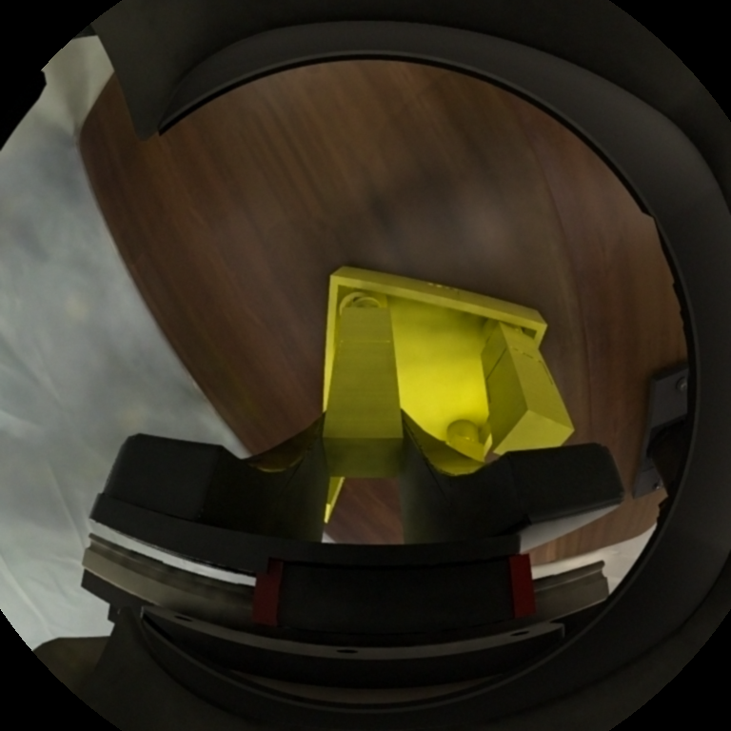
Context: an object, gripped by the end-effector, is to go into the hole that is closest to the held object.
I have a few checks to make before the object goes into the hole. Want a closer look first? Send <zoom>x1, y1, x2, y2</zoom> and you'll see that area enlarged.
<zoom>280, 240, 410, 370</zoom>
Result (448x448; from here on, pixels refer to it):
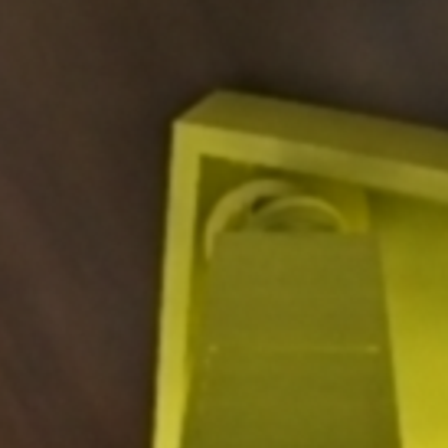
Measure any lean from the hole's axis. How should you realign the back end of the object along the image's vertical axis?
Tilt it up
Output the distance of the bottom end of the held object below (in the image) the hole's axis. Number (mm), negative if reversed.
-5.9
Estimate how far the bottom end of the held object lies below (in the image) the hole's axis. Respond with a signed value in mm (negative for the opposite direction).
-5.9
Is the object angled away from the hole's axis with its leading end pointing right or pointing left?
Left
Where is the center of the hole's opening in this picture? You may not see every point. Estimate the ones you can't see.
(274, 249)
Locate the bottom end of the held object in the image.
(298, 235)
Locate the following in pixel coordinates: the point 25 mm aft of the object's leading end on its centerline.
(297, 299)
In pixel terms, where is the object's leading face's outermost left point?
(249, 237)
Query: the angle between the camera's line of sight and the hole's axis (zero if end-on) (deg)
26.4
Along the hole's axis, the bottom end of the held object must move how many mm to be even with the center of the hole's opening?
5.6 mm
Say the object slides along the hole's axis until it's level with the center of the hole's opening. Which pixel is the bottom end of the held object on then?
(305, 226)
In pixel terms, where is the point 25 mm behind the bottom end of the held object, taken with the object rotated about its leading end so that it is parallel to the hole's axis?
(267, 282)
